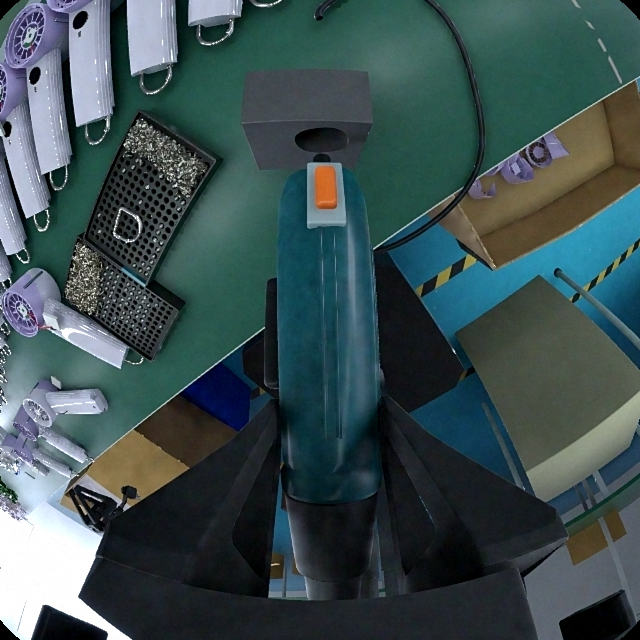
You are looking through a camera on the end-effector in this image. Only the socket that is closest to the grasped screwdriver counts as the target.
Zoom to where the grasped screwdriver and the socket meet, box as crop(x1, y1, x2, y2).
crop(210, 70, 490, 350)
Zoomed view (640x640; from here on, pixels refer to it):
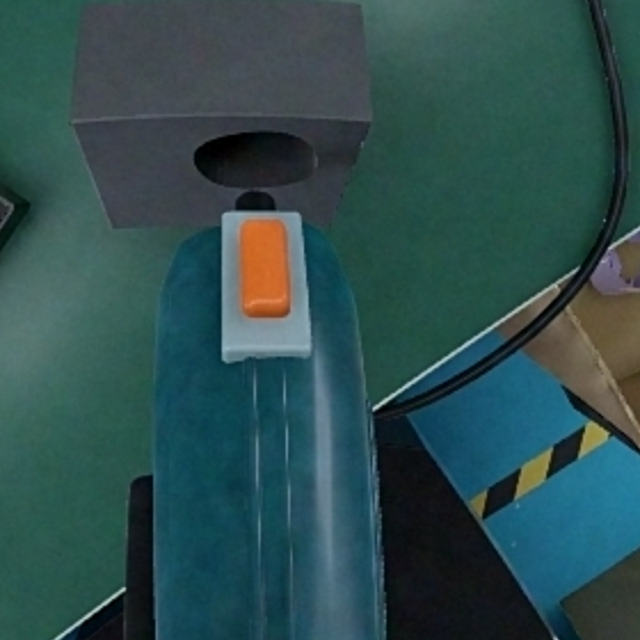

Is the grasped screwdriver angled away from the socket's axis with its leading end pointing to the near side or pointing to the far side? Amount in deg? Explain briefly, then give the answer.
If it were straight, the grasped screwdriver would be seen about 64° from end-on
It's seen about 44° from end-on
Its tail end leans 64 - 44 = 20° to the near side, so its leading end points to the far side
Answer: Far side, 20 degrees

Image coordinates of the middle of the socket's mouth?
[256, 162]

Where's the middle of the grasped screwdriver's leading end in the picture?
[255, 203]

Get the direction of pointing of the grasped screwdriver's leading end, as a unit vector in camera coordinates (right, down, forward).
[-0.02, -0.96, 0.27]

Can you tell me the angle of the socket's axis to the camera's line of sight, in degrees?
61 degrees

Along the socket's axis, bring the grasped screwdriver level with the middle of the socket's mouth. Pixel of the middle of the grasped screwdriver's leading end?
[254, 165]

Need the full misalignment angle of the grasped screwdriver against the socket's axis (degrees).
20 degrees
